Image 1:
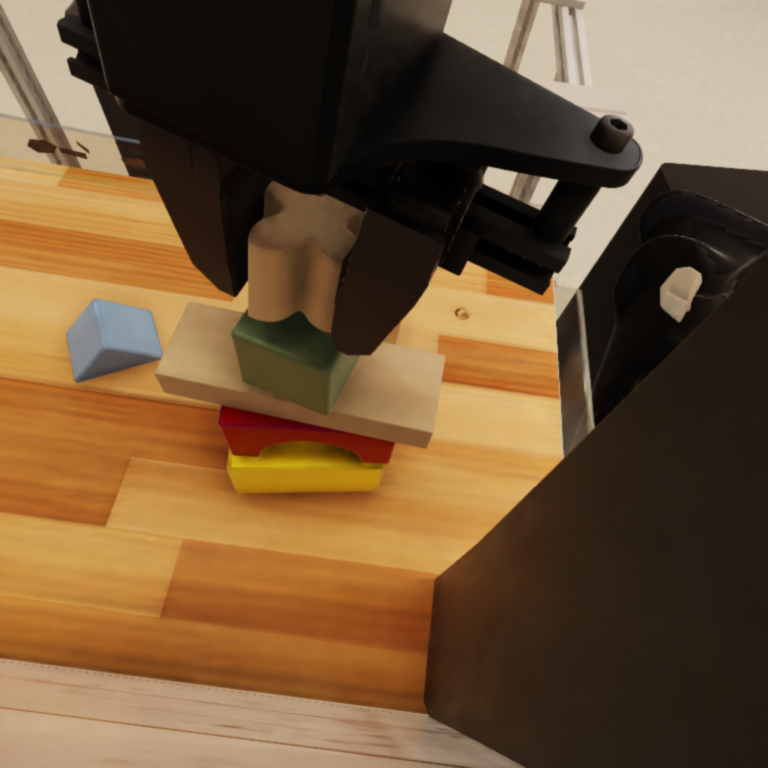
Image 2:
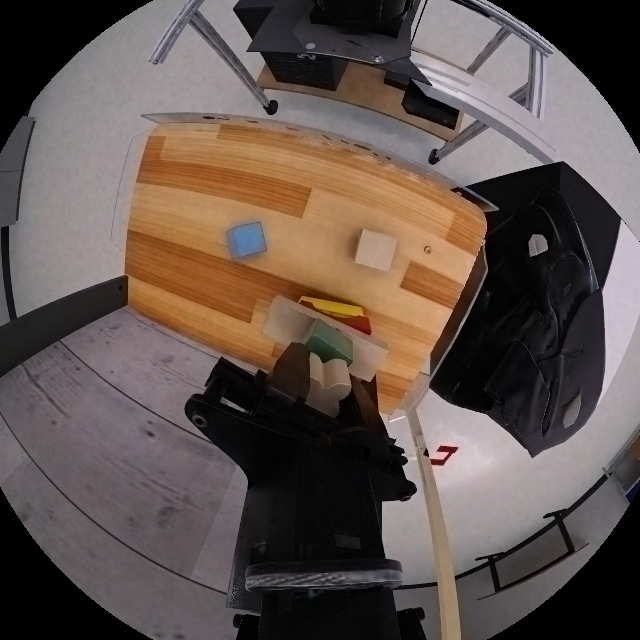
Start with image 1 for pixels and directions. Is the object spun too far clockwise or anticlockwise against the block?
anticlockwise
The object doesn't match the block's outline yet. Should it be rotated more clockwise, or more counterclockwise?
It should be rotated more clockwise.
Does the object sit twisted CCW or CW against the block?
It sits twisted 18° CCW.
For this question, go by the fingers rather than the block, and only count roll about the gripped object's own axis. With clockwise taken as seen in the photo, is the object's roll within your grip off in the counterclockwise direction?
Yes
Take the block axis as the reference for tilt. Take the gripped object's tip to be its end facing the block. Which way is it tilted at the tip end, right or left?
left
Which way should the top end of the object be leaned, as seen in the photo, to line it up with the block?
Left
